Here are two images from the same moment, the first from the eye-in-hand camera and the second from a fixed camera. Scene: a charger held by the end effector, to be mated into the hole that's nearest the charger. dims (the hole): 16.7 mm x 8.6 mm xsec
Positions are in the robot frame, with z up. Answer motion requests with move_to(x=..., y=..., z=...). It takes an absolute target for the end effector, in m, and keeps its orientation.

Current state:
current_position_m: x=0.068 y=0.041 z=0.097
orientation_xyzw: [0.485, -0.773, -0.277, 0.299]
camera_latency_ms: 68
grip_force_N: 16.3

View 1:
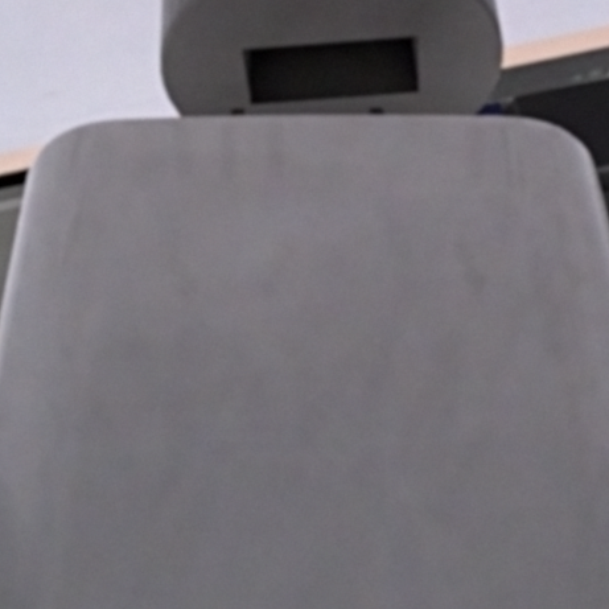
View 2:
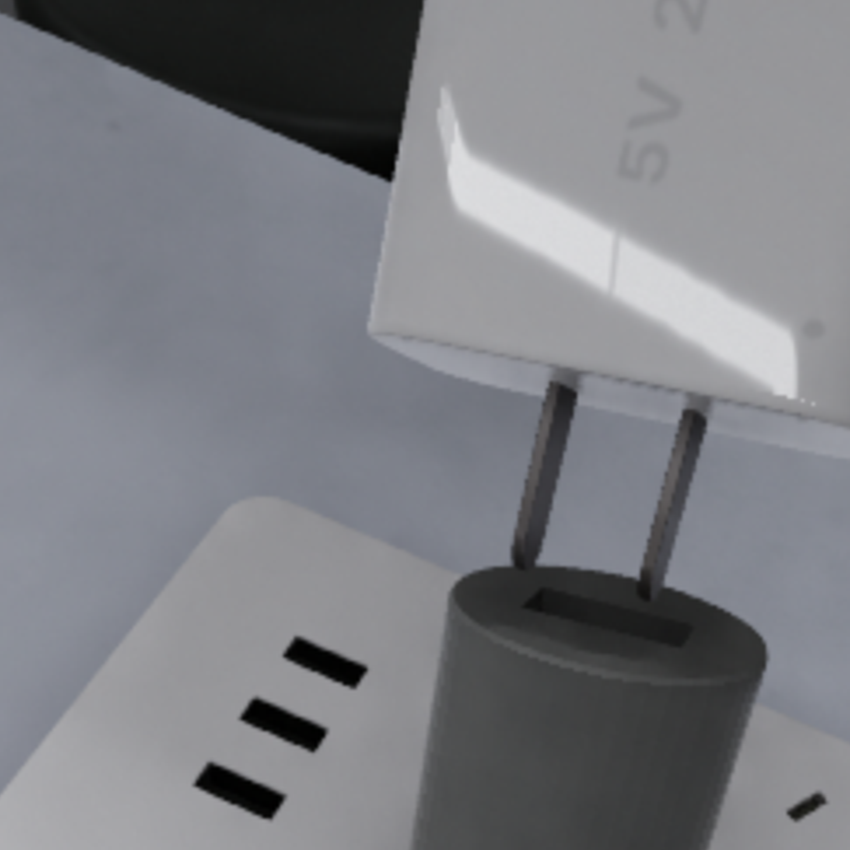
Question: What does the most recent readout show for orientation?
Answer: [0.485, -0.773, -0.277, 0.299]
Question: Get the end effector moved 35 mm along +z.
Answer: move_to(x=0.068, y=0.041, z=0.132)
